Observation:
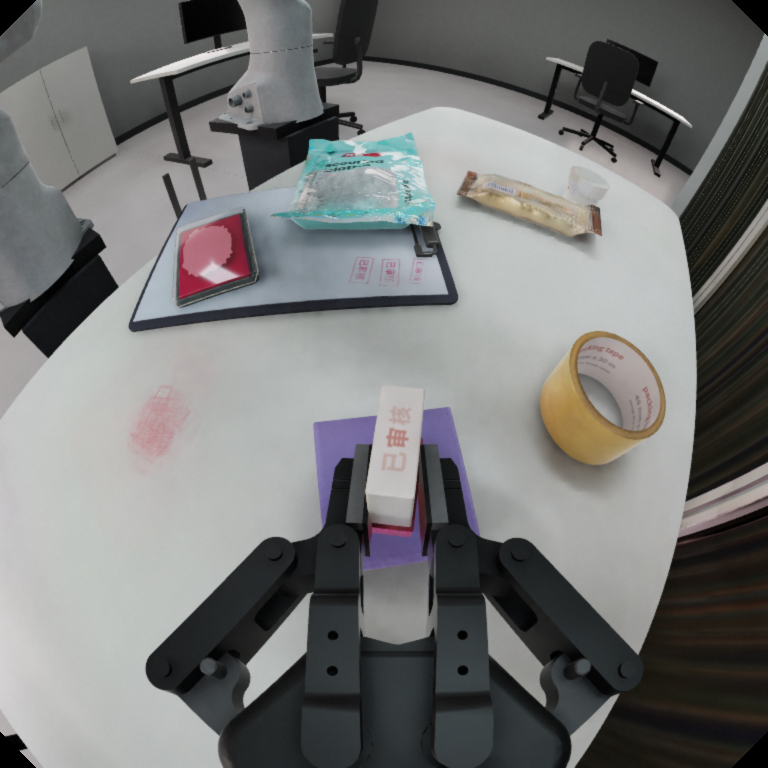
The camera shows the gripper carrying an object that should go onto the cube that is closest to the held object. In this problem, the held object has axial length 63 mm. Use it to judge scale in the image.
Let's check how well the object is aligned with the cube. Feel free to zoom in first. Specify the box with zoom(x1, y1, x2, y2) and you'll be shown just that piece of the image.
zoom(260, 330, 560, 630)
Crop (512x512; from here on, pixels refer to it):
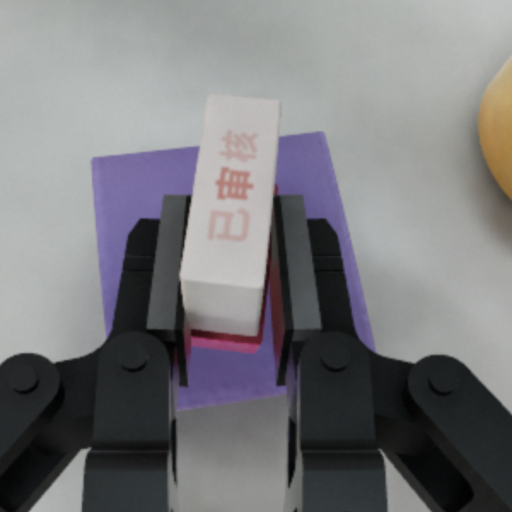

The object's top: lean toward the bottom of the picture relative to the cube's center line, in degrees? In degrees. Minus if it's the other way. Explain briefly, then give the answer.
Lower end at (230, 276)
50 mm back along its center line: (233, 211)
If it were straight, that would be at (252, 212)
The difference has a component of 0.8 px toward the top of the picture
At about 5.44 px/mm, that's 0.8 / 5.44 = 0.1 mm
Its top leans asin(0.1 / 50) = 0° that way
=> 0

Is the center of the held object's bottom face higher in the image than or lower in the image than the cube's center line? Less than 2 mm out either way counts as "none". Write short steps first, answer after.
Lower end at (230, 276), cube at (229, 264)
Gap along the axis ≈ 3.2 mm
Pushed straight on, it lands at (229, 279)
Its miss has a component of 15.0 px toward the bottom of the picture
Scale that way ≈ 3.76 px/mm
Offset = 15.0 / 3.76 = 4.0 mm
=> lower

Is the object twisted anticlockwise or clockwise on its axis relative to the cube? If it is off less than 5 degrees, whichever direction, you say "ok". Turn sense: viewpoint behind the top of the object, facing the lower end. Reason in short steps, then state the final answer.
Across its lower end, its midline runs from (195, 272) to (265, 280)
Matched to the cube, that would run from (195, 282) to (264, 271)
So it's rolled about 16° clockwise
=> clockwise

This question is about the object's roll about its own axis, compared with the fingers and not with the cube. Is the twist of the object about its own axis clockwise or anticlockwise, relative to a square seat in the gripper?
clockwise

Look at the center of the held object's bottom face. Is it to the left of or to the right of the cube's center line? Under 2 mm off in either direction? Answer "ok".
ok

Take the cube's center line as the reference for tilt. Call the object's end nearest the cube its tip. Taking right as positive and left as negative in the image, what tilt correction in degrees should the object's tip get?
-4°

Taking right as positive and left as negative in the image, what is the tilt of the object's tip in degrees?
4°

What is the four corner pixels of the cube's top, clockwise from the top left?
(89, 155), (325, 129), (382, 373), (114, 416)

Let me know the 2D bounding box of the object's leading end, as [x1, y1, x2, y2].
[185, 203, 272, 354]

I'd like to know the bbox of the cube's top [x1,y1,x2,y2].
[89, 129, 382, 416]

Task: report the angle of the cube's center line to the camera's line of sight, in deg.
15 degrees

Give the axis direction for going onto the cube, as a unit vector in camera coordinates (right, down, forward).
[-0.05, 0.50, 0.86]

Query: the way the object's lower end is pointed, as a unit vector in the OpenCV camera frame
[0.02, 0.51, 0.86]
